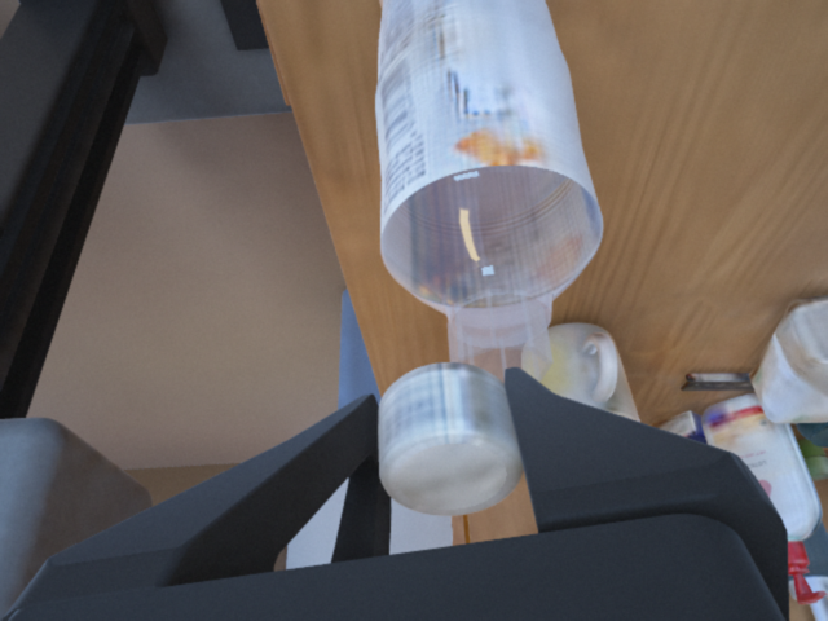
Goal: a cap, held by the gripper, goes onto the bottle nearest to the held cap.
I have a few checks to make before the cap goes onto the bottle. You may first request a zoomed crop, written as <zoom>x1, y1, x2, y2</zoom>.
<zoom>300, 250, 660, 610</zoom>
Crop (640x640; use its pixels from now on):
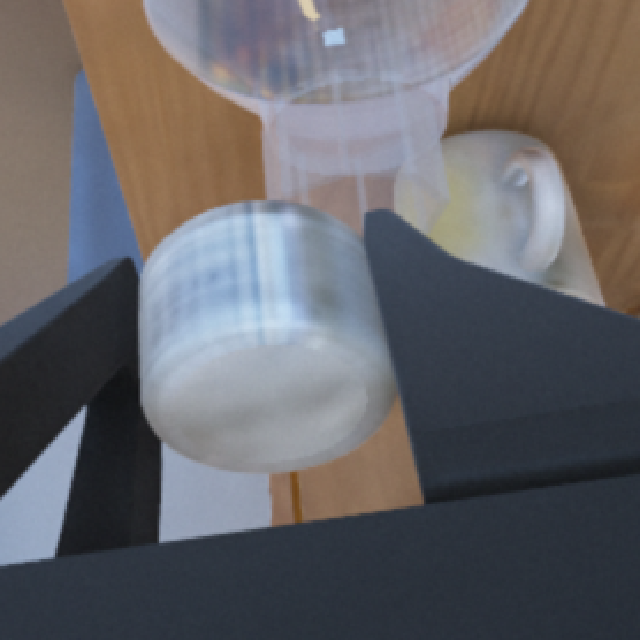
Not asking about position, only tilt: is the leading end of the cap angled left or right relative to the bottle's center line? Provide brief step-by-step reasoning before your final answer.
Leading end at [258, 276]
10 mm back along its center line: [264, 340]
If it were straight, that would be at [263, 353]
The difference has a component of 2.9 px right
At about 8.5 px/mm, that's 2.9 / 8.5 = 0.3 mm
Its back end leans asin(0.3 / 10) = 2° that way, so its leading end points left
Answer: left
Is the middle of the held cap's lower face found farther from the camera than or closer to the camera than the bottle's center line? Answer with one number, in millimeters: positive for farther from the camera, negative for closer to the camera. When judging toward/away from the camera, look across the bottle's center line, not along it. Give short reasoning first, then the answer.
Leading end at [258, 276], bottle at [358, 215]
Gap along the axis ≈ 10.6 mm
Pushed straight on, it lands at [253, 200]
Its miss has a component of 23.2 px closer to the camera
Scale that way ≈ 3.62 px/mm
Offset = 23.2 / 3.62 = 6.4 mm
Answer: -6.4
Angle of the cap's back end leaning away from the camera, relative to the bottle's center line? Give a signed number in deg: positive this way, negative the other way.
-17
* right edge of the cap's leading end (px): [368, 264]
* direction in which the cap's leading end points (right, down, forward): [-0.03, -0.63, 0.77]
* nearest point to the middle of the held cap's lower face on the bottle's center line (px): [367, 288]
